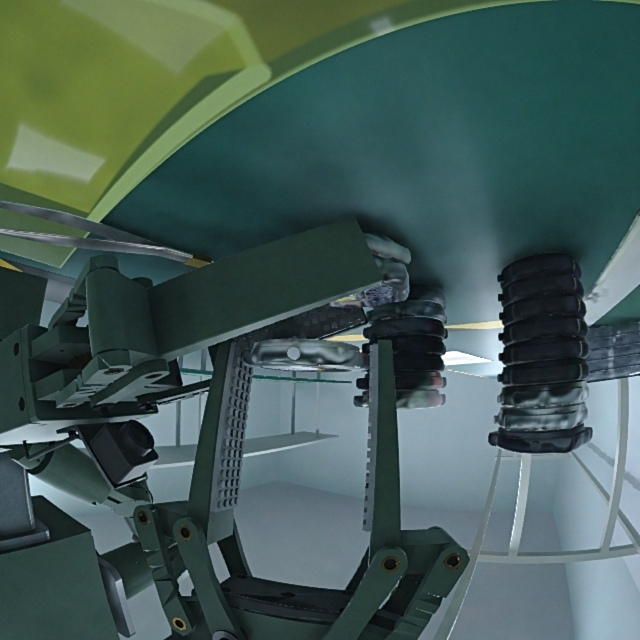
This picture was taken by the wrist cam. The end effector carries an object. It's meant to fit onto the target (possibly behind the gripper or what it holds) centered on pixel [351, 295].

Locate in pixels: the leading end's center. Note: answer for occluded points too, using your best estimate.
(306, 346)

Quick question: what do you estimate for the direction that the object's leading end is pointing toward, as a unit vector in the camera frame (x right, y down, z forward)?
[0.03, -0.98, 0.21]

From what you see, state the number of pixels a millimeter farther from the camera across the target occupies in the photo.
0.7

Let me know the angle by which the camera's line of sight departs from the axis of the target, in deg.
73 deg

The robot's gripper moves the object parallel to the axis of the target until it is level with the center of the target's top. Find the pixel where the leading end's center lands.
(308, 297)

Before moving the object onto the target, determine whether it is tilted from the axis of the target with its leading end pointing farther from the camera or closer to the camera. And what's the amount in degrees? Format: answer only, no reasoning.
0 deg

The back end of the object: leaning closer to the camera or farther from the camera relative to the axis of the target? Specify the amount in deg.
0 deg

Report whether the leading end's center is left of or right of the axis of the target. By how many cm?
left, 1.8 cm

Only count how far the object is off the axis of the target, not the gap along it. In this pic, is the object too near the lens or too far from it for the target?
Too far

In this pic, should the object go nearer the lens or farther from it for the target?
Nearer

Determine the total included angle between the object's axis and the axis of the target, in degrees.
1 deg
